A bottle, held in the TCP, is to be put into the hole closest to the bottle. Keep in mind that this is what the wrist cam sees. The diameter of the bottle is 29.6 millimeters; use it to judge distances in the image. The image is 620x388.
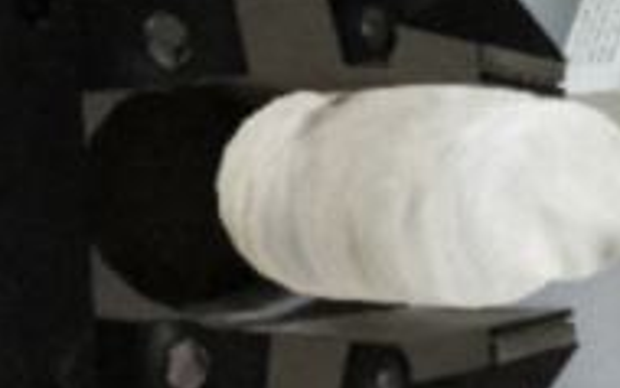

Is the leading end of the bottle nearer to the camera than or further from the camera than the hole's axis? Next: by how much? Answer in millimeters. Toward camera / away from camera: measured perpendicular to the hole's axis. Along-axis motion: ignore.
Further, 9.5 mm

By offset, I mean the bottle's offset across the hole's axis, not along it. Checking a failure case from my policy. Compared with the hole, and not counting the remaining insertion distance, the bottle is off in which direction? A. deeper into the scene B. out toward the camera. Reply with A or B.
A

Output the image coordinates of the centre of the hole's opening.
(240, 194)

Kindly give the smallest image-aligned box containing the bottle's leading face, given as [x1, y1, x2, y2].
[211, 93, 423, 294]

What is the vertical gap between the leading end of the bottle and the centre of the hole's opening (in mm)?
3.4 mm

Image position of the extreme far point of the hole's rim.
(377, 196)

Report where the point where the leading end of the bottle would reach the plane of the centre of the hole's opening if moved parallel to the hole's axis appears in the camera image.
(316, 194)

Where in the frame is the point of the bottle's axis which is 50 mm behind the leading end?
(549, 190)

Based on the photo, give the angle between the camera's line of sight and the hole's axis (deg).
16.4 degrees

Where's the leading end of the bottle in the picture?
(325, 194)

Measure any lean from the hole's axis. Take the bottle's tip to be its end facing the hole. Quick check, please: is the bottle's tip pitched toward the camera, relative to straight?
Yes
